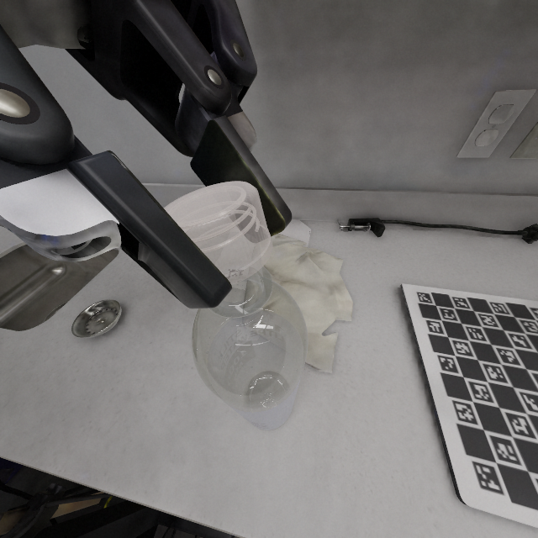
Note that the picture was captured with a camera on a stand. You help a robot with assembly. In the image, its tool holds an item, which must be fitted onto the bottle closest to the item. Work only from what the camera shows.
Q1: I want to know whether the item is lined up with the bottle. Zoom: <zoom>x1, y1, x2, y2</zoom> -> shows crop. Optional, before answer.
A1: <zoom>130, 210, 310, 390</zoom>
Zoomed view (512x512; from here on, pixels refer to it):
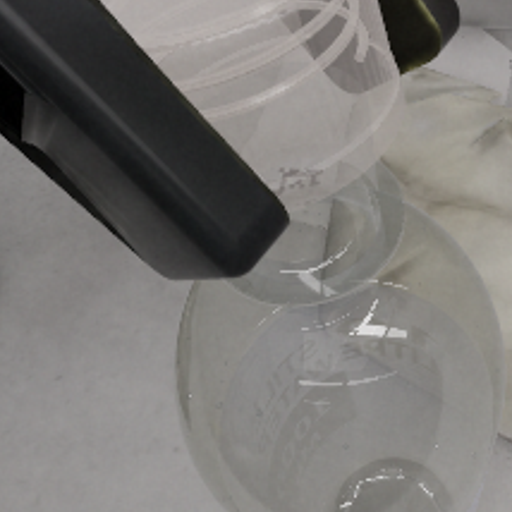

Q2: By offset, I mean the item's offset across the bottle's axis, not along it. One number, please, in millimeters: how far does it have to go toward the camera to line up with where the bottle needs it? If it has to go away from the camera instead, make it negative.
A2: -4 mm

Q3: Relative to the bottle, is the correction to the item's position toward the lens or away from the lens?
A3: Away from the lens

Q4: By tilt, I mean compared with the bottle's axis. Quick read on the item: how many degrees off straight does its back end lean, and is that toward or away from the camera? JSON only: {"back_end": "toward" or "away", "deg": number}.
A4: {"back_end": "away", "deg": 7.0}

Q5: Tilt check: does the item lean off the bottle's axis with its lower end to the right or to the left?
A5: right

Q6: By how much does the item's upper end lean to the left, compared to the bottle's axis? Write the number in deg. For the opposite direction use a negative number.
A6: 8.1
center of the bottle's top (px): (304, 206)
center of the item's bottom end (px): (282, 126)
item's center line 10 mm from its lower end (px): (249, 55)
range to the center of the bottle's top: 8.4 cm
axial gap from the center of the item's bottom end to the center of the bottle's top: 20 mm
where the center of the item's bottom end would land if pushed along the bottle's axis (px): (308, 225)
